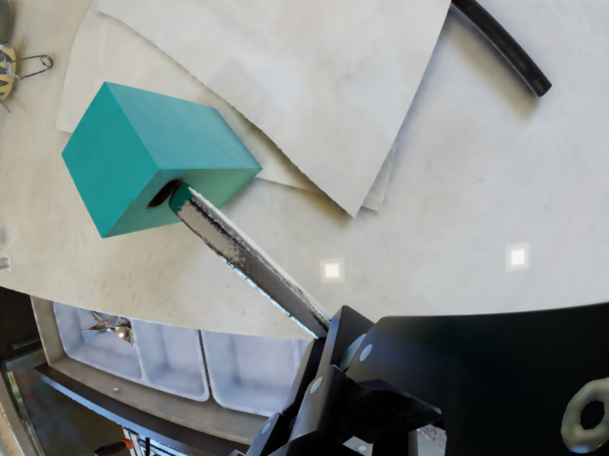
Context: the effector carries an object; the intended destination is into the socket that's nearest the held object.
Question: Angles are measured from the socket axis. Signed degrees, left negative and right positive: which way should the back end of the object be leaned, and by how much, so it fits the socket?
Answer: -10.7°

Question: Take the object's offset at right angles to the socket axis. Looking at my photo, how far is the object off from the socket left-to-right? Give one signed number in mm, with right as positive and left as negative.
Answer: +4.2 mm

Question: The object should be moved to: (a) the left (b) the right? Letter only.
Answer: a

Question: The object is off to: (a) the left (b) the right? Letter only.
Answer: b

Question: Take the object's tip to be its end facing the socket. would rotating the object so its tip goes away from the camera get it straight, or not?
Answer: no
